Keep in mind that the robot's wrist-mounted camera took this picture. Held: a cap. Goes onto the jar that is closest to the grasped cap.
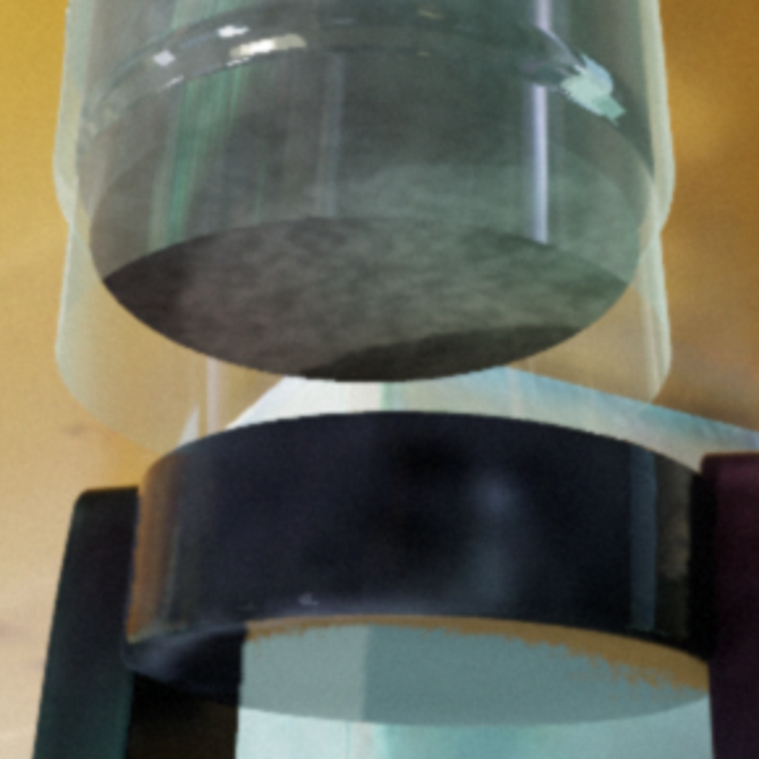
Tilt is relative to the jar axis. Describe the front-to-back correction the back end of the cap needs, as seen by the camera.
Leaning toward the camera
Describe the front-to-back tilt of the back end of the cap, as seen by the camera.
Leaning away from the camera
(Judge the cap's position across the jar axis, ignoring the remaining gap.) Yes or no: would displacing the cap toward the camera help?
Yes
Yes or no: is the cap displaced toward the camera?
No
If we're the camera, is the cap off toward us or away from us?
away from us
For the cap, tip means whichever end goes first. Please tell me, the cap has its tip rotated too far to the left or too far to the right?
Too far to the right.
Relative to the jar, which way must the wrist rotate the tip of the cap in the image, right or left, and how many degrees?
Left, 3 degrees
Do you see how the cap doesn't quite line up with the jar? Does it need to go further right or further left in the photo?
It needs to go further left.
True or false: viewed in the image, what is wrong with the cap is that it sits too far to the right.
True
